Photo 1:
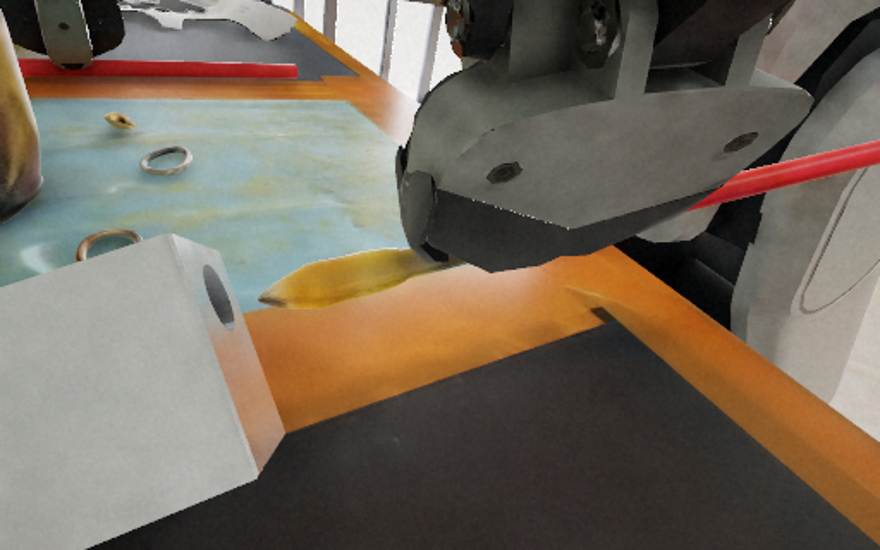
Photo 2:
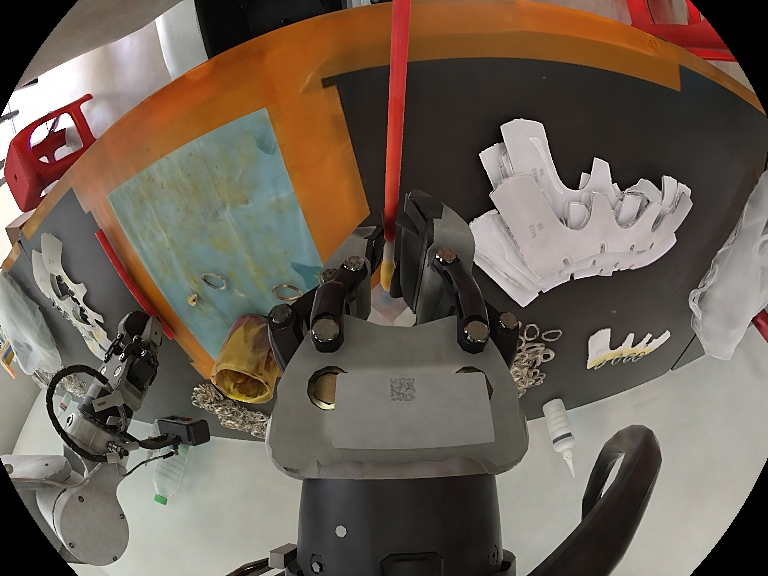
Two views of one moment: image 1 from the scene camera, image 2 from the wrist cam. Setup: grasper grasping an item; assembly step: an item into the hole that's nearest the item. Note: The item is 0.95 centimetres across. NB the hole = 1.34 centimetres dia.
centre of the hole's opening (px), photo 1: [219, 297]
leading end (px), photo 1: [256, 300]
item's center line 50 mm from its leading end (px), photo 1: [492, 244]
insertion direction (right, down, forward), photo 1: [-0.93, 0.34, -0.15]
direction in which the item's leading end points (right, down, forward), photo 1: [-0.95, 0.23, -0.22]
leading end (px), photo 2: [387, 291]
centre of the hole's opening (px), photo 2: [386, 299]
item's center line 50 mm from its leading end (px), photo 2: [390, 237]
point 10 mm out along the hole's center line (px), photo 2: [386, 292]
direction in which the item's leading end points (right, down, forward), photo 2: [-0.02, 0.61, 0.80]
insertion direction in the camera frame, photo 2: [-0.01, 0.50, 0.87]
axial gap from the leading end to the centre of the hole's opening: 5.8 mm
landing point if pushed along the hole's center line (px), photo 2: [387, 295]
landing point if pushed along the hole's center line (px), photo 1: [227, 310]

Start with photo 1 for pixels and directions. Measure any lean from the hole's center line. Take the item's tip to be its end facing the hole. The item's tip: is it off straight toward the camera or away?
Toward, by 4°.

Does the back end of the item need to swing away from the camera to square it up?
No

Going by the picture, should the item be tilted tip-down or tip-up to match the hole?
tip-down

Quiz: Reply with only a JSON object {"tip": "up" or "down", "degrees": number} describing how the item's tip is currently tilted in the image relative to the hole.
{"tip": "up", "degrees": 7}

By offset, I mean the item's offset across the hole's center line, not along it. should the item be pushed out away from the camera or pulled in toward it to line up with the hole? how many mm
pulled in toward the camera, 1.9 mm

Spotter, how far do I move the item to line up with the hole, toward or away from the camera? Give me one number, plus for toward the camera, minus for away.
+1.9 mm

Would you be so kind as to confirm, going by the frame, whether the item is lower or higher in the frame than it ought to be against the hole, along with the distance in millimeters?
Lower, 2.9 mm

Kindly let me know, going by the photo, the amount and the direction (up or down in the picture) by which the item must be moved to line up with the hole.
Up, 2.9 mm

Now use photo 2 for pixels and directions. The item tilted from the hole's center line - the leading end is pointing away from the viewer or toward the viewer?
toward

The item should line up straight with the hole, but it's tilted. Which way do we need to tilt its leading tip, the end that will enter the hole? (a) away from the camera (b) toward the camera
a
